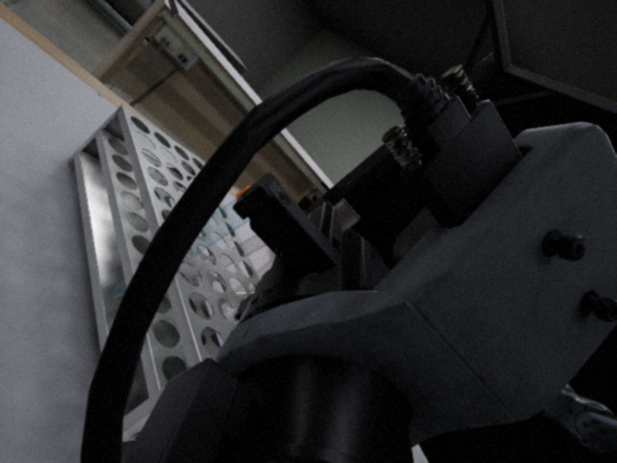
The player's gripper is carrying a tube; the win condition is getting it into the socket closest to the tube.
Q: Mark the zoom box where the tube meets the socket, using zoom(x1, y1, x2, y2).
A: zoom(180, 270, 280, 370)
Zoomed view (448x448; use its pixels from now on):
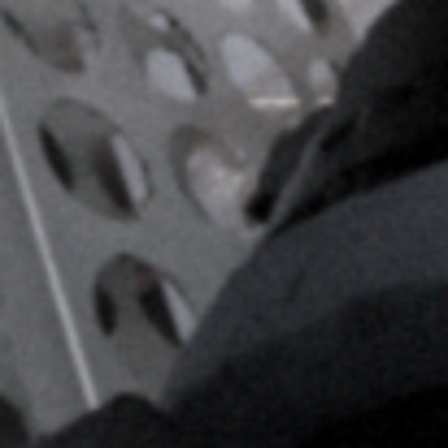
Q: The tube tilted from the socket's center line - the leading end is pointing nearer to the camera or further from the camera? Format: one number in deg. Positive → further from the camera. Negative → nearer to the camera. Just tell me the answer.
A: -1
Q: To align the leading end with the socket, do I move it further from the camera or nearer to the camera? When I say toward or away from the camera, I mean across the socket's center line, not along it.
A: further
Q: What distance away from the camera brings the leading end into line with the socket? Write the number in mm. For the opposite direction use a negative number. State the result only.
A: 5.5
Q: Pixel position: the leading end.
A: (211, 182)
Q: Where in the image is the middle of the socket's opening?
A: (215, 181)
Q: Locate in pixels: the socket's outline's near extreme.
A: (187, 202)
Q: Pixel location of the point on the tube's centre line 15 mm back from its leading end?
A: (289, 119)
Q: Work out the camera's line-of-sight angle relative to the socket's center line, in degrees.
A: 60
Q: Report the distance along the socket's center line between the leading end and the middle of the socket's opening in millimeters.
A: 2.4 mm
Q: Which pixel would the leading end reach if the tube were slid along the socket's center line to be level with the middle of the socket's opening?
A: (198, 192)
